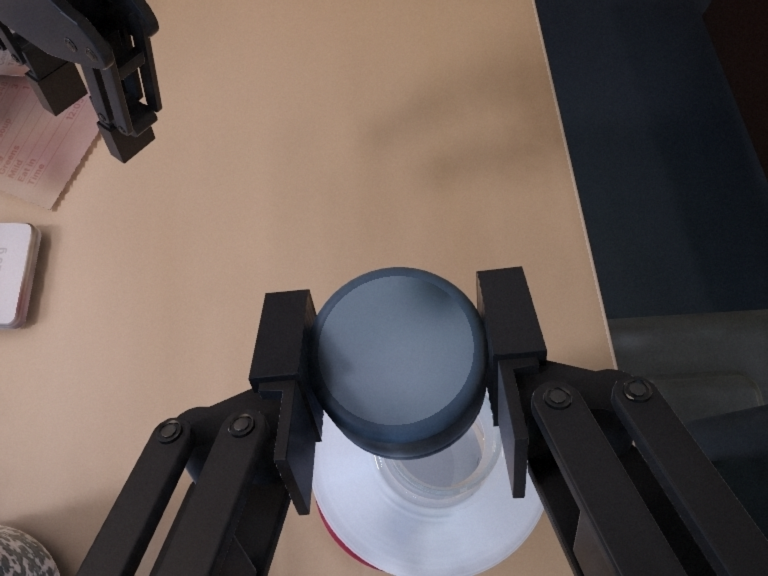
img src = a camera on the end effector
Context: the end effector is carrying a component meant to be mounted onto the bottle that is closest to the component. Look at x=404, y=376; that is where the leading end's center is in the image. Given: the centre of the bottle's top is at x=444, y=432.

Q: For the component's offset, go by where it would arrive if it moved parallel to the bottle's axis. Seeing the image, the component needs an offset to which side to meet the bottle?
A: The right

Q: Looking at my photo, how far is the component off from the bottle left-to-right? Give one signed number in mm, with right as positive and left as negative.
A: -9.1 mm

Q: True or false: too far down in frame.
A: False

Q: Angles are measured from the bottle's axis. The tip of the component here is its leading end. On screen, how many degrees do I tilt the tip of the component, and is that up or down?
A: 6°, up

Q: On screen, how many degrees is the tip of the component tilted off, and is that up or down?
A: 6°, down

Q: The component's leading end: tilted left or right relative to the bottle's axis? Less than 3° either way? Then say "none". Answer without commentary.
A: right

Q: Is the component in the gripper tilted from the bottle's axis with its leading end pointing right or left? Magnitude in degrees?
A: right, 7°

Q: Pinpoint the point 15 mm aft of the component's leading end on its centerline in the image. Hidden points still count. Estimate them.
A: x=396, y=351

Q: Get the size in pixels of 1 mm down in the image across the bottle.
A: 4.9

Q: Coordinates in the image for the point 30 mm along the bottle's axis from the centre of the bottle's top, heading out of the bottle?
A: x=462, y=416

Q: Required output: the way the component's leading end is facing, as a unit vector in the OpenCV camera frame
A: [0.12, 0.41, 0.90]

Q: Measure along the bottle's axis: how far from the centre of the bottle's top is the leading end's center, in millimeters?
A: Unclear from nearly end-on: probably 15 to 29 mm. A side view would settle it.

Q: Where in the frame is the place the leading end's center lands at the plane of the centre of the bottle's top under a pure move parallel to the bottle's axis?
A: x=401, y=390

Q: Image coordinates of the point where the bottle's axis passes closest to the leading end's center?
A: x=454, y=424
